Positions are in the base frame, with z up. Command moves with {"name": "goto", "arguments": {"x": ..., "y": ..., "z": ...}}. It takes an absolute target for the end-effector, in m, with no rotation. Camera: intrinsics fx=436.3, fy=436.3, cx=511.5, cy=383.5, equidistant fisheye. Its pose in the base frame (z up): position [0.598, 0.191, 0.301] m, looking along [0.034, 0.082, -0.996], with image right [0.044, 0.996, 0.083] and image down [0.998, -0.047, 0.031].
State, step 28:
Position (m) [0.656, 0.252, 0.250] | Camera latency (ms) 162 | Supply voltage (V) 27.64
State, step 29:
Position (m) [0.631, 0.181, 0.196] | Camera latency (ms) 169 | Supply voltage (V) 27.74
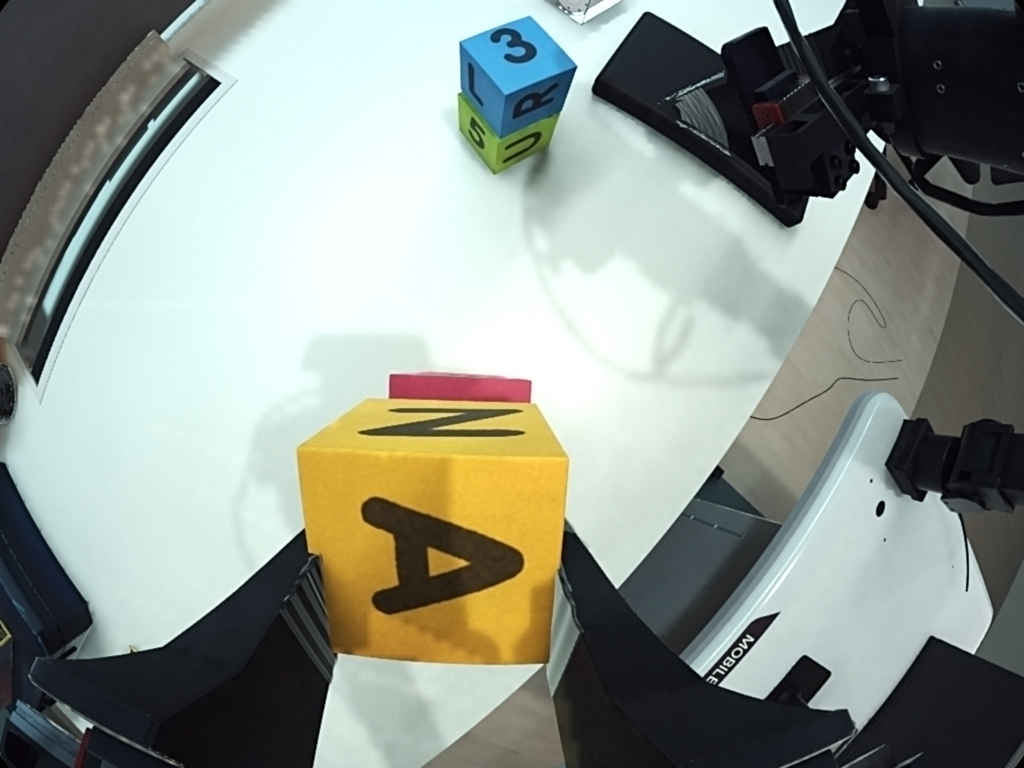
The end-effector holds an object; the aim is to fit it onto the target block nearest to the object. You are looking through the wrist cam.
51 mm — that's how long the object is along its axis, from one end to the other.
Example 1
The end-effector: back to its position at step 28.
{"name": "goto", "arguments": {"x": 0.656, "y": 0.252, "z": 0.250}}
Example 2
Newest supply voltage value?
27.74 V
